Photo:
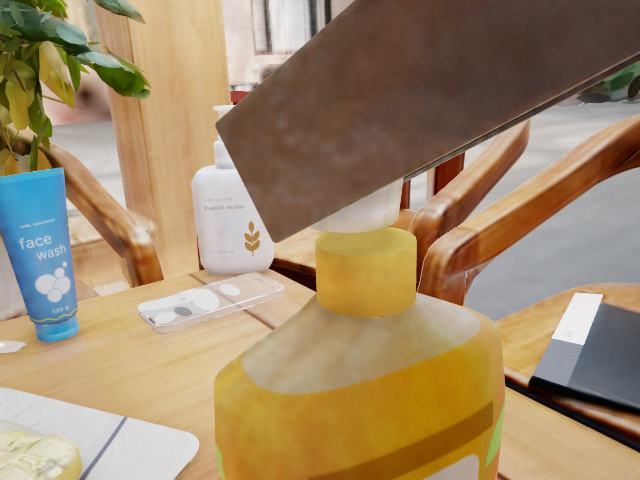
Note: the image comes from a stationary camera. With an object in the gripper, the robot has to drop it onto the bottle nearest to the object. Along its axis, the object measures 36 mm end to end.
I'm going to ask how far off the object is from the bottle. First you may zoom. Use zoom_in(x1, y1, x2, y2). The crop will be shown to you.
zoom_in(230, 60, 520, 350)
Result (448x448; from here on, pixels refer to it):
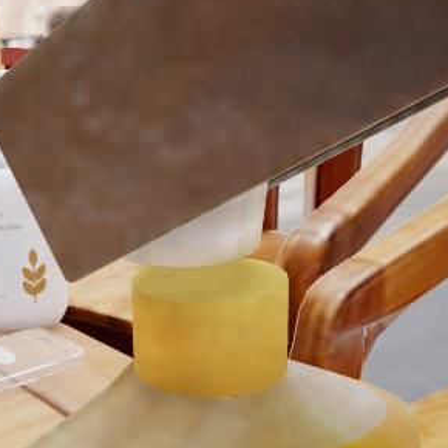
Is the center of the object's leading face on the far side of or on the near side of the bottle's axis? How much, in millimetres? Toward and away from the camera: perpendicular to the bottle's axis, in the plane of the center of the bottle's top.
Far side, 3 mm
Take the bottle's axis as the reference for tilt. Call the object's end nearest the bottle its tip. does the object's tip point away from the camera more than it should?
yes
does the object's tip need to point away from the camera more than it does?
no
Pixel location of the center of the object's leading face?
(163, 230)
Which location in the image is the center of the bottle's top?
(209, 277)
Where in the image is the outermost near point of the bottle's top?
(212, 303)
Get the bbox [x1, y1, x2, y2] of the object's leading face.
[68, 200, 259, 266]
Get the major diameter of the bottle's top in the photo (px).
156 px
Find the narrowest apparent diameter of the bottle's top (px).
48 px
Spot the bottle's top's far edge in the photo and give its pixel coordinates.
(206, 255)
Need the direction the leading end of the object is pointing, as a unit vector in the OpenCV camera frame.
[-0.06, 0.92, 0.39]
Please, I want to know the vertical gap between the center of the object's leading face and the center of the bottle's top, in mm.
7 mm
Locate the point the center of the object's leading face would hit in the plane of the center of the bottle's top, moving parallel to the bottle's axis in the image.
(165, 272)
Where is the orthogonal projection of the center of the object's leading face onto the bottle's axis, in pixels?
(208, 234)
